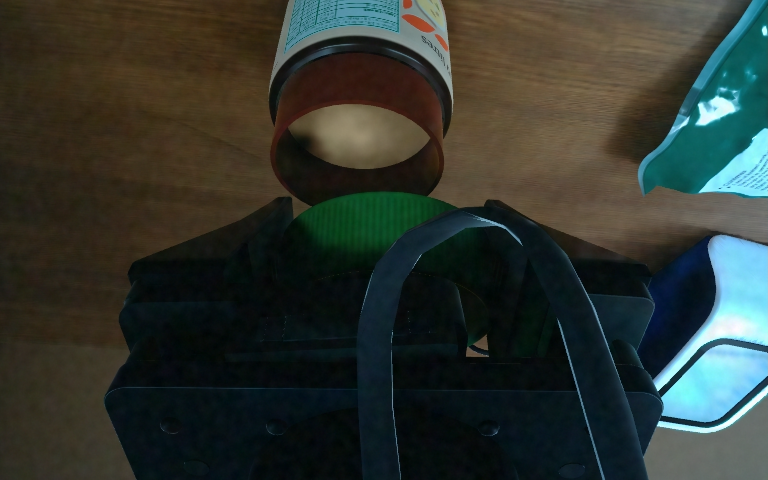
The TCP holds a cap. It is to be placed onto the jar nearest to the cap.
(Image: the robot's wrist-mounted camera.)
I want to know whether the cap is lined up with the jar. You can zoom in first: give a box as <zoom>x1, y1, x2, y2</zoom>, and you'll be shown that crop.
<zoom>210, 0, 580, 370</zoom>
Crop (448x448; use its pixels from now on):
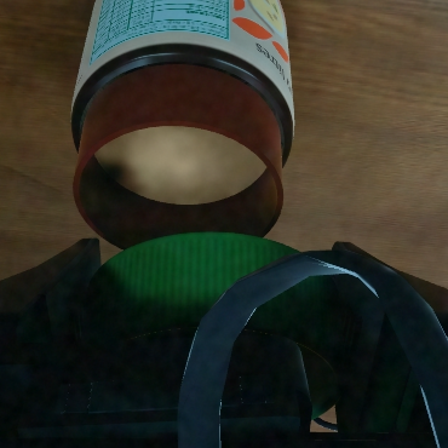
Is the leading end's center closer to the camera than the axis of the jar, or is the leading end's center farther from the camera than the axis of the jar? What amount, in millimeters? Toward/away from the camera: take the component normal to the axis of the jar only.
farther, 9.9 mm
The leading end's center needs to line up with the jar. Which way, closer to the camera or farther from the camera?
closer
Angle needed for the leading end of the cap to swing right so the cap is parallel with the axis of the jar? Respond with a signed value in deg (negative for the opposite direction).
1
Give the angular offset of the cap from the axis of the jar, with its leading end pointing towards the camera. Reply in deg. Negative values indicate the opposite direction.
1
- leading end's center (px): (212, 308)
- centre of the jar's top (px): (178, 200)
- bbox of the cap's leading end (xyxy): [86, 231, 339, 366]
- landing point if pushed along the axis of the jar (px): (214, 225)
